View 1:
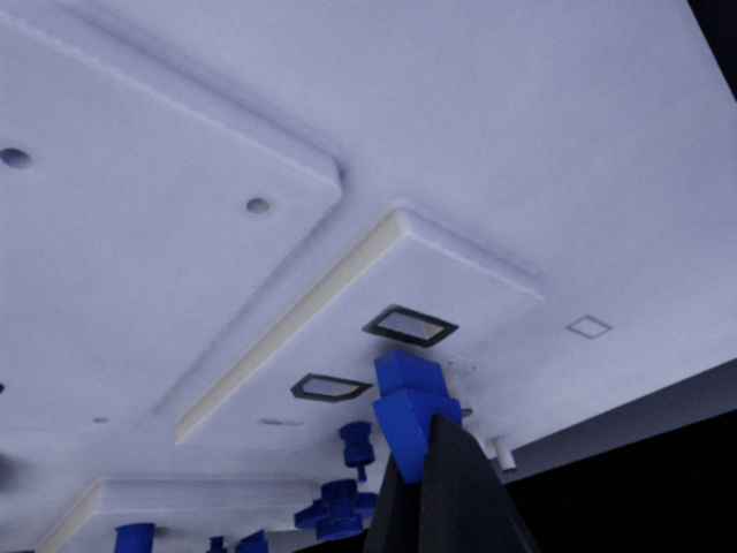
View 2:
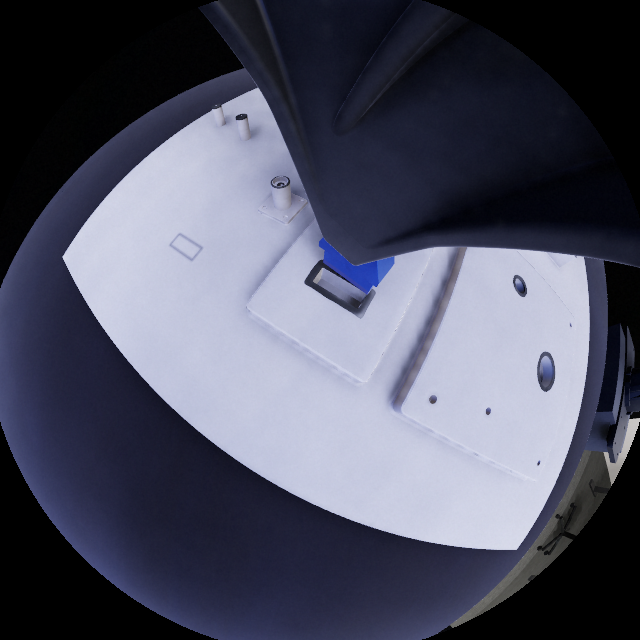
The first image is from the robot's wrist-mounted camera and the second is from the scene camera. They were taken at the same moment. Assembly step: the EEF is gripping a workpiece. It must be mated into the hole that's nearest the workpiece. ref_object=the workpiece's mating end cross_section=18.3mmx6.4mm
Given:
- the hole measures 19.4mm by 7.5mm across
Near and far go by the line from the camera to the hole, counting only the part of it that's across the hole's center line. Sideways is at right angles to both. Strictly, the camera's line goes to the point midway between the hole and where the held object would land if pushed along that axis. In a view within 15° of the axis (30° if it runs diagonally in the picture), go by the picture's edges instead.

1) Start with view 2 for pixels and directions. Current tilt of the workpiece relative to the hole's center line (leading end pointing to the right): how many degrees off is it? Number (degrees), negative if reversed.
+1

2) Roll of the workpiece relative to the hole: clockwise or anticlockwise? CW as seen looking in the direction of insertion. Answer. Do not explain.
Clockwise

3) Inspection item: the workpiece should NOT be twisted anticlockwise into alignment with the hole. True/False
False

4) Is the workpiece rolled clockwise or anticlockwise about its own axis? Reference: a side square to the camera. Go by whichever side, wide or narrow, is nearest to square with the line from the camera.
Clockwise

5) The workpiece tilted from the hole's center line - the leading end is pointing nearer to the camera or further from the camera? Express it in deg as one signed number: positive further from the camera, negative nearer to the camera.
-3

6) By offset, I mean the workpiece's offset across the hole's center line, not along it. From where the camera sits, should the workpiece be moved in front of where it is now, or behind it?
in front

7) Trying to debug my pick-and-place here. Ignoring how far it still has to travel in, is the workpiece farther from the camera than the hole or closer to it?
Farther

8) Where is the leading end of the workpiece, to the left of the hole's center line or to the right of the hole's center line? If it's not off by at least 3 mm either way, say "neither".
neither
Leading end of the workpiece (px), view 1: (408, 362)
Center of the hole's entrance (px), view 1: (412, 328)
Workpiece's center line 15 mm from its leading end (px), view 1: (423, 424)
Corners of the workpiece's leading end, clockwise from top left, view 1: (373, 360), (394, 349), (440, 363), (420, 373)
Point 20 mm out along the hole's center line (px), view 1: (433, 405)
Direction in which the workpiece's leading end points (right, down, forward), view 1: [-0.17, -0.81, 0.56]
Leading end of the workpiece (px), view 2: (350, 271)
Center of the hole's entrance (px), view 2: (340, 287)
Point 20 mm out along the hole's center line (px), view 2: (350, 260)
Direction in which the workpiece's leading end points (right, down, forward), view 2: [-0.05, 0.30, 0.95]
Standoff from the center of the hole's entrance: 8 mm
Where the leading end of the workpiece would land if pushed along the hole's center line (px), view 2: (346, 281)
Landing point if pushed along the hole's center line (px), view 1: (401, 334)
